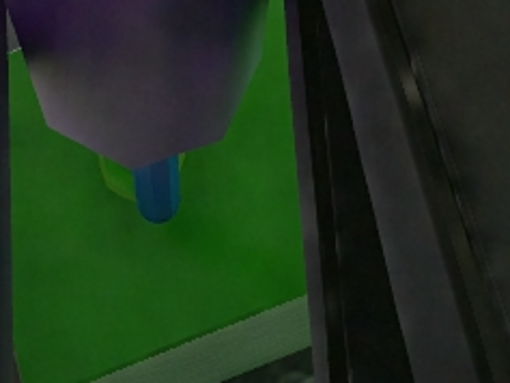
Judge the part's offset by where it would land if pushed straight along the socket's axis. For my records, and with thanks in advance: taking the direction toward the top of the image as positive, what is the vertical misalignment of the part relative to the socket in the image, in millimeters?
-6.6 mm

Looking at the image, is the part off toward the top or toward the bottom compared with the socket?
It's off toward the bottom of the image.

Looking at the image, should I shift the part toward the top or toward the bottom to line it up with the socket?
Shift it toward the top of the image.

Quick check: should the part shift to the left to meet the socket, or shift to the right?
It should shift to the left.

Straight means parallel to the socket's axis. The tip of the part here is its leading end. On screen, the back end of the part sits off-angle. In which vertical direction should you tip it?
Down

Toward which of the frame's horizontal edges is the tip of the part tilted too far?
Toward the bottom edge

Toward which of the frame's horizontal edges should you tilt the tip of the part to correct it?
Toward the top edge

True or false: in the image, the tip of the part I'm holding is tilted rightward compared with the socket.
False

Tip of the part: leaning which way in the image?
Left
